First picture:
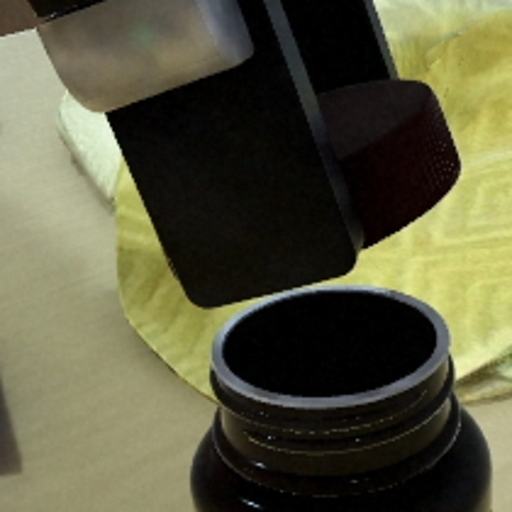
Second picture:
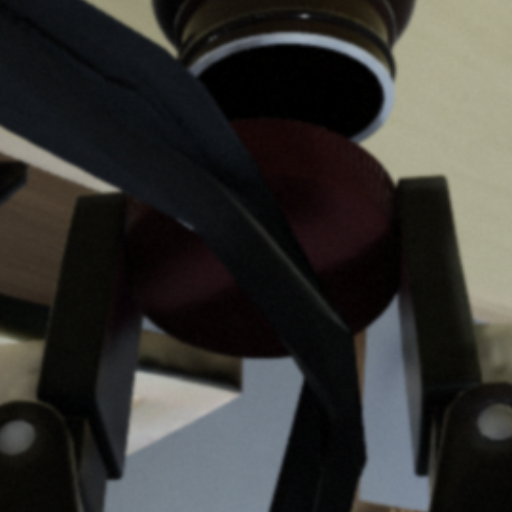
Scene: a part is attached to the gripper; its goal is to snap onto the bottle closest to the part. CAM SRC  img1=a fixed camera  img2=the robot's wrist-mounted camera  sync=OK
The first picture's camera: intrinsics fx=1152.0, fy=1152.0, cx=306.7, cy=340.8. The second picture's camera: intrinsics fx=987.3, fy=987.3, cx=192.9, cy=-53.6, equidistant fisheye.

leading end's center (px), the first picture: (314, 213)
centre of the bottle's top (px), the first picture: (329, 338)
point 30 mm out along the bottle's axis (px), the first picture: (313, 143)
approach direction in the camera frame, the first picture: [0.08, 0.87, 0.49]
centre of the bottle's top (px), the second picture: (286, 104)
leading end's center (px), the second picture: (263, 223)
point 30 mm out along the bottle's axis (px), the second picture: (288, 273)
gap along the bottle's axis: 21.5 mm
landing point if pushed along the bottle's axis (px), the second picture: (263, 106)
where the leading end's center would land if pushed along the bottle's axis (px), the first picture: (325, 351)
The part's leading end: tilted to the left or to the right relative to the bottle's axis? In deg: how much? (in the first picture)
16° right
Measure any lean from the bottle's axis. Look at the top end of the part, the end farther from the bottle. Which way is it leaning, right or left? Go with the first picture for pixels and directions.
Left
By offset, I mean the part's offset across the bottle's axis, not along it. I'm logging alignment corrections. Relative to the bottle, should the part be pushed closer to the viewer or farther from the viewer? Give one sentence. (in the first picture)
It should be pushed farther from the viewer.
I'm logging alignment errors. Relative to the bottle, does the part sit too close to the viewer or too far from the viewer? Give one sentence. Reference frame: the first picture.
It sits too close to the viewer.
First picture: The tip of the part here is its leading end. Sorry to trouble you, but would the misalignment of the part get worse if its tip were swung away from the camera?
No
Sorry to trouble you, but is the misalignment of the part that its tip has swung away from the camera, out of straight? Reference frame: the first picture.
No
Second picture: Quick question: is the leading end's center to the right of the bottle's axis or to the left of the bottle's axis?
left
